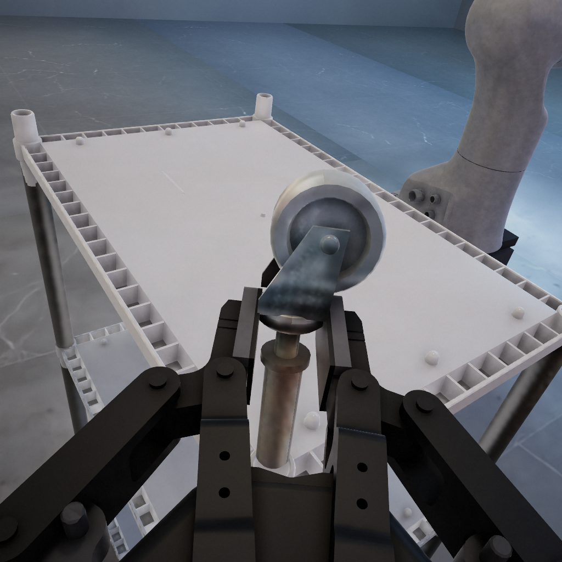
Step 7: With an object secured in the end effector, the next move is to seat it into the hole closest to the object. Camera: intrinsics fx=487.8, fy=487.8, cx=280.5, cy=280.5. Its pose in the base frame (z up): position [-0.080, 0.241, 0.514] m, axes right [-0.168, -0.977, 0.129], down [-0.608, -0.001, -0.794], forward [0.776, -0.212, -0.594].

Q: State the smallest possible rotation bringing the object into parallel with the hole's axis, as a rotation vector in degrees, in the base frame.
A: [-3, -13, 0]
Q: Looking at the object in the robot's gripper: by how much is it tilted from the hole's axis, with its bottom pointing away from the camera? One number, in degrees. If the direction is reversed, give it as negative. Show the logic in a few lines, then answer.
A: If it were straight, the object would be seen about 34° from end-on
It's seen about 47° from end-on
Its back end leans 47 - 34 = 13° farther from the camera, so its bottom points closer to the camera
Answer: -13
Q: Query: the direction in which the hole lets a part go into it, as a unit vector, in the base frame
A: [0.00, 0.00, -1.00]
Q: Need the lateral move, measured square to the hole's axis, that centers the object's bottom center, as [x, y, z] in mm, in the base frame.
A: [-0.4, -0.1, 0.0]
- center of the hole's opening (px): [271, 464]
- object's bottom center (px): [272, 460]
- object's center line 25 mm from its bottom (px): [280, 411]
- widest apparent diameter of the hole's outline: 37 px
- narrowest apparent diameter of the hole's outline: 33 px
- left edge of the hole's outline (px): [253, 460]
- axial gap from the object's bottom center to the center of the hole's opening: 2.2 mm
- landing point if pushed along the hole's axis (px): [271, 463]
